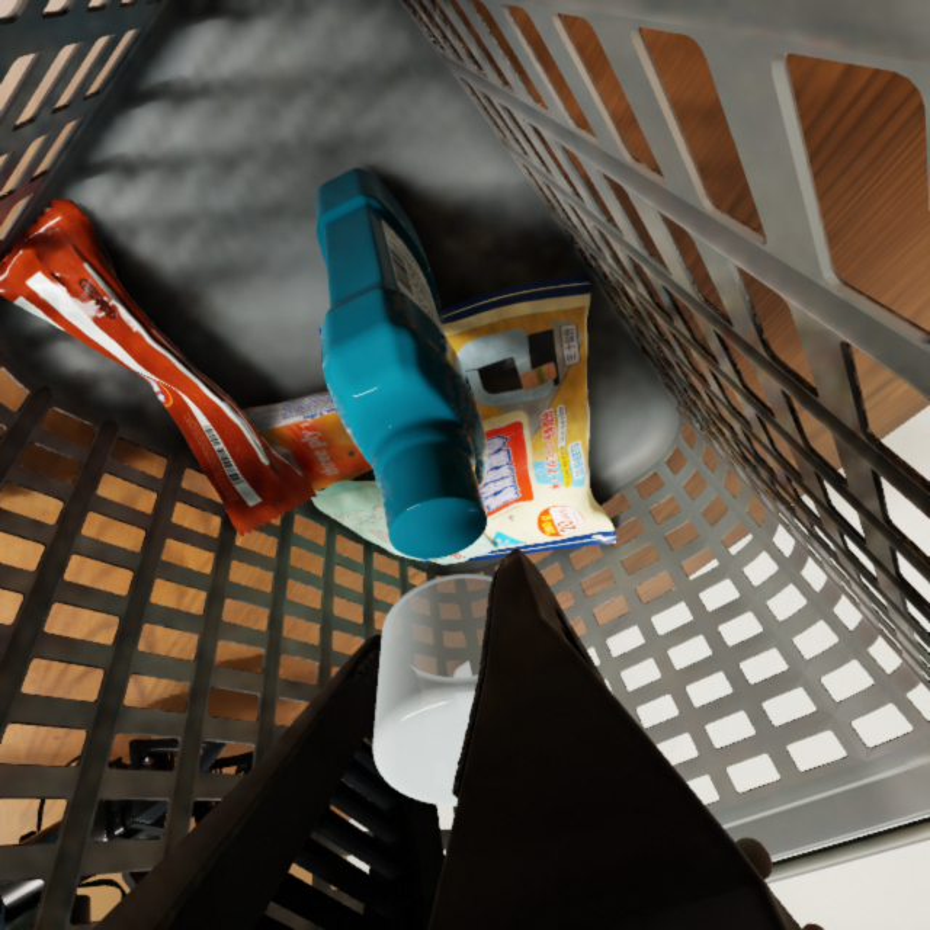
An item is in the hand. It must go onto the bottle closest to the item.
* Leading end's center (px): (461, 631)
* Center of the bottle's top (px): (439, 533)
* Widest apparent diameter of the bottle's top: 101 px
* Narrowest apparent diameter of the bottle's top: 58 px
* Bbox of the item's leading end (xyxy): [382, 571, 538, 682]
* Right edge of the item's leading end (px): (538, 618)
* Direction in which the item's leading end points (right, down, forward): [-0.08, -0.51, 0.86]
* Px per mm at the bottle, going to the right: 3.9

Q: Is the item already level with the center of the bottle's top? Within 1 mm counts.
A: No
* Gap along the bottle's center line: 30 mm
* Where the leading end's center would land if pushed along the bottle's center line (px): (437, 519)
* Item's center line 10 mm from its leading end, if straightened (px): (471, 678)

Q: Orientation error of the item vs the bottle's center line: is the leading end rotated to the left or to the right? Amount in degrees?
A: Right, 5°

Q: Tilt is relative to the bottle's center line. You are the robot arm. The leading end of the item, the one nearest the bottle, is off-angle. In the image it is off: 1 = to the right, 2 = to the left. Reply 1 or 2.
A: 1

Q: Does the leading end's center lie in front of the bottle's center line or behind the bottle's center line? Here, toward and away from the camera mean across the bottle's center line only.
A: In front

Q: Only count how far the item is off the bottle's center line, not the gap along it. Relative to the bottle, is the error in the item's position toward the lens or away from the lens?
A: Toward the lens

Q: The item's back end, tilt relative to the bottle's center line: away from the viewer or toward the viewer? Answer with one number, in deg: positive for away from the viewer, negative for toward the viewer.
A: -17

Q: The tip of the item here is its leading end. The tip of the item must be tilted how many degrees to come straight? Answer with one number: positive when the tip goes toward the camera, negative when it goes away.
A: +17°
